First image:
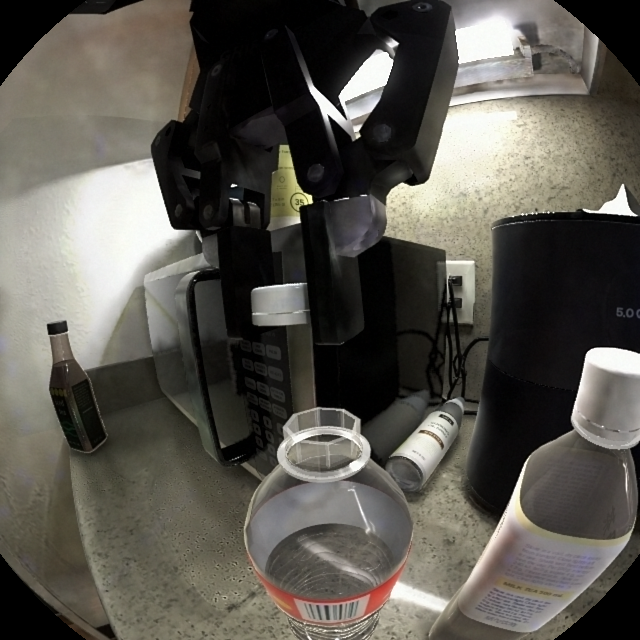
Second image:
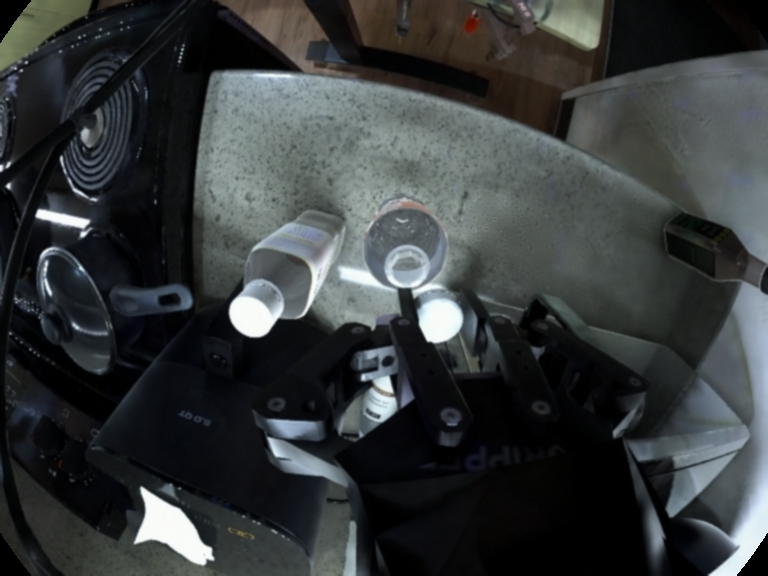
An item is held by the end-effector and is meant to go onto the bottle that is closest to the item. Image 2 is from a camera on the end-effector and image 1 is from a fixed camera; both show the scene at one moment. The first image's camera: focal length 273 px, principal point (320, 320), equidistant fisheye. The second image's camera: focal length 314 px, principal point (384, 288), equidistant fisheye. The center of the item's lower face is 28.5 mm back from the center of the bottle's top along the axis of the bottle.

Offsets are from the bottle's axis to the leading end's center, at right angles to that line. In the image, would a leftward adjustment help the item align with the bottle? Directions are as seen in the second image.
Yes
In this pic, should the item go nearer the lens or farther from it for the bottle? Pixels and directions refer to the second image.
Nearer
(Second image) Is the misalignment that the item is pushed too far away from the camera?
Yes
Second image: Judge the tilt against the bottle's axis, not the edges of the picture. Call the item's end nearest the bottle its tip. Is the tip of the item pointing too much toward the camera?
Yes
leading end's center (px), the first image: (296, 320)
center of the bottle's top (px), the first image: (321, 423)
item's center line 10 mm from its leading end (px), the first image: (293, 289)
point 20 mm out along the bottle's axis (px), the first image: (318, 359)
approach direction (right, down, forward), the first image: [0.05, 0.99, 0.15]
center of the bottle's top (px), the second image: (407, 272)
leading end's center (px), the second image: (434, 311)
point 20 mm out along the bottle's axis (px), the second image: (409, 284)
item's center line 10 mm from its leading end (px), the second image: (437, 320)
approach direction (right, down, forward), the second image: [0.03, -0.40, 0.92]
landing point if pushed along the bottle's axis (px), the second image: (429, 289)
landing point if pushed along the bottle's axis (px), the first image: (302, 400)
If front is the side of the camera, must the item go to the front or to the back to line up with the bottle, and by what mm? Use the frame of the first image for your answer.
To the front, 17.1 mm.
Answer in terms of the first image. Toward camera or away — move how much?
17.1 mm toward the camera.
